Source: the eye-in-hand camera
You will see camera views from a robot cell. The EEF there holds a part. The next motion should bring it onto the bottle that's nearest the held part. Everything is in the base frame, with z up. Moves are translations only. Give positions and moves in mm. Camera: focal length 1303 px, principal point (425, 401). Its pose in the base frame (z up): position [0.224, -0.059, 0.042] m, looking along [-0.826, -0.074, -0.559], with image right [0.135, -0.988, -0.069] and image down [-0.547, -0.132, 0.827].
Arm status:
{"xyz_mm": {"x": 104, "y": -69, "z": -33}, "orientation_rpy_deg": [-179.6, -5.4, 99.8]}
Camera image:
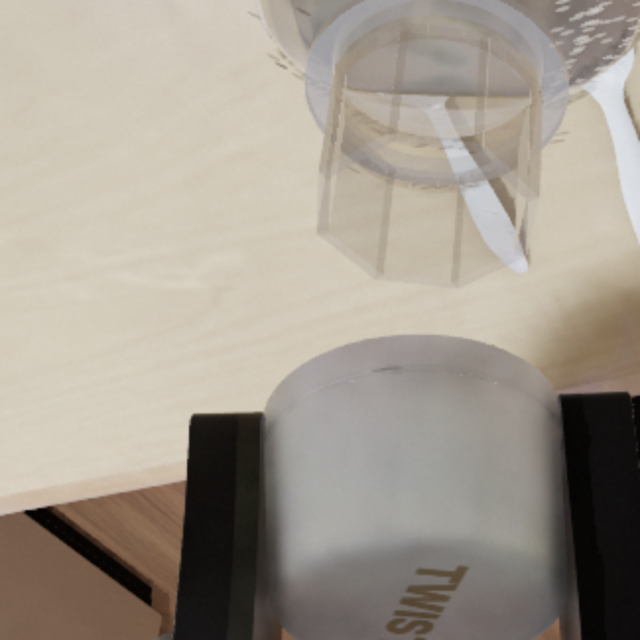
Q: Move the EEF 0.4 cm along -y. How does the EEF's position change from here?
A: {"x": 0, "y": -4, "z": 0}

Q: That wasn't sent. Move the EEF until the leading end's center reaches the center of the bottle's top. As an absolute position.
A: {"x": 109, "y": -68, "z": -58}
